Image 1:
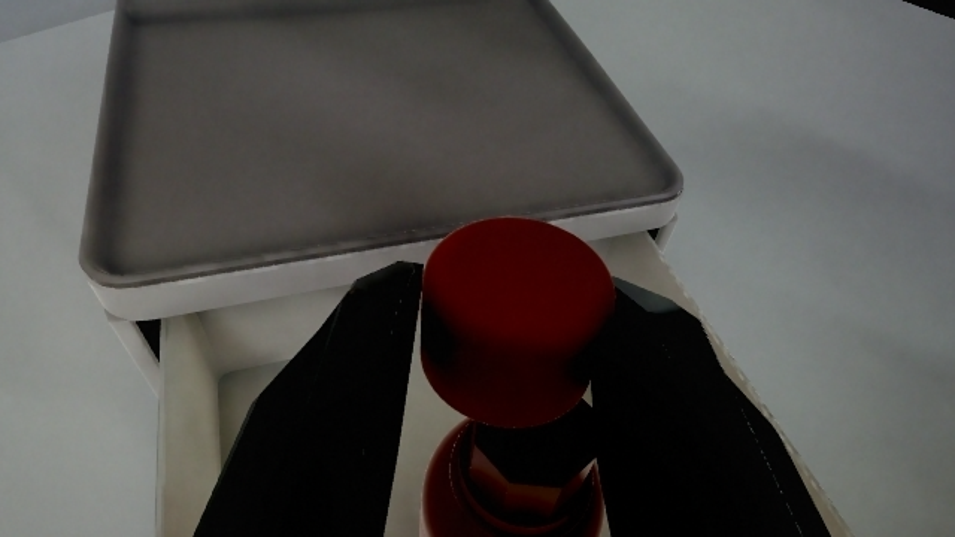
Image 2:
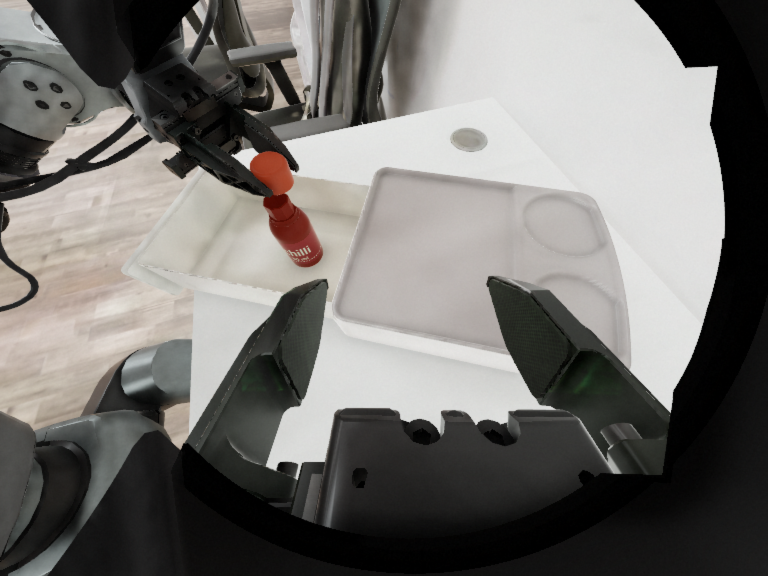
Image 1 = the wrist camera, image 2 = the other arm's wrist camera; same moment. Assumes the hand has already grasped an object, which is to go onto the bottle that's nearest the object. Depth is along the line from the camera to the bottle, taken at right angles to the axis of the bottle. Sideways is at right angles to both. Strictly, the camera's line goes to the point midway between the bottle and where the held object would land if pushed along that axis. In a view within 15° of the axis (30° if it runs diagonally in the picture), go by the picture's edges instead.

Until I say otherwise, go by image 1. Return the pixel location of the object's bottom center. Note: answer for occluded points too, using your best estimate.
(506, 353)
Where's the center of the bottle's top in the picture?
(536, 425)
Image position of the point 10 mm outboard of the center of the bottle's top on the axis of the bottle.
(545, 399)
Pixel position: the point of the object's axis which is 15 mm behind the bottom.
(517, 295)
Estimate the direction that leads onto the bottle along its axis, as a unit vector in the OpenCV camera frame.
[-0.08, 0.66, 0.75]
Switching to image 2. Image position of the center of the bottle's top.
(275, 200)
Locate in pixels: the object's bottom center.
(277, 182)
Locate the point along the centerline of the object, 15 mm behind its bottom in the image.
(270, 168)
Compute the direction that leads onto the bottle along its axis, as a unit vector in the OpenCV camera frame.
[0.02, 0.41, 0.91]
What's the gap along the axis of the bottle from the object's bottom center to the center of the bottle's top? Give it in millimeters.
16.8 mm
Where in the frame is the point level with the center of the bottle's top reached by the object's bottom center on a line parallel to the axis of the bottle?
(284, 196)
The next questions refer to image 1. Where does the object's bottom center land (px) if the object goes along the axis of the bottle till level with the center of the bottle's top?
(496, 400)
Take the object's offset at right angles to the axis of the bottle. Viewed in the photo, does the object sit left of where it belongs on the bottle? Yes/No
Yes
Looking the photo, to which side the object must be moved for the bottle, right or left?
Right
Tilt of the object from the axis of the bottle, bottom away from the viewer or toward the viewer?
Toward
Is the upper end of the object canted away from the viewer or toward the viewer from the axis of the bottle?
Away
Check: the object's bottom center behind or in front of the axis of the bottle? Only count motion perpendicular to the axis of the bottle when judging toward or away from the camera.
Behind
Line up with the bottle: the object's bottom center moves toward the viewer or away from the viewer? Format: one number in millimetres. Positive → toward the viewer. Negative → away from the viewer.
2.7
